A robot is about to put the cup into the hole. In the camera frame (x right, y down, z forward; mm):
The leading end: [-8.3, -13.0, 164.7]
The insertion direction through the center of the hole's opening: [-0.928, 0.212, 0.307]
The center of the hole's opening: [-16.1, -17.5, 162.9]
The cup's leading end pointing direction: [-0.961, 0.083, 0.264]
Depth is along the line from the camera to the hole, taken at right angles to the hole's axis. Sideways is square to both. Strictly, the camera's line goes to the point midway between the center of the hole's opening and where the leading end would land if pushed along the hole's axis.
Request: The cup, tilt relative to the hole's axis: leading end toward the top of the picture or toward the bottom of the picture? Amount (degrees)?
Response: Up, 8 degrees
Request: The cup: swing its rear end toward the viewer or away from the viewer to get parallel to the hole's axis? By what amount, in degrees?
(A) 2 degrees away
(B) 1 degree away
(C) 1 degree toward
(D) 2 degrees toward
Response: D
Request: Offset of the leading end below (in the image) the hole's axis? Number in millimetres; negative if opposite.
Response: 6.5
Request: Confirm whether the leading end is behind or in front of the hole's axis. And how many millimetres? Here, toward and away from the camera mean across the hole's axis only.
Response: Behind, 3.0 mm
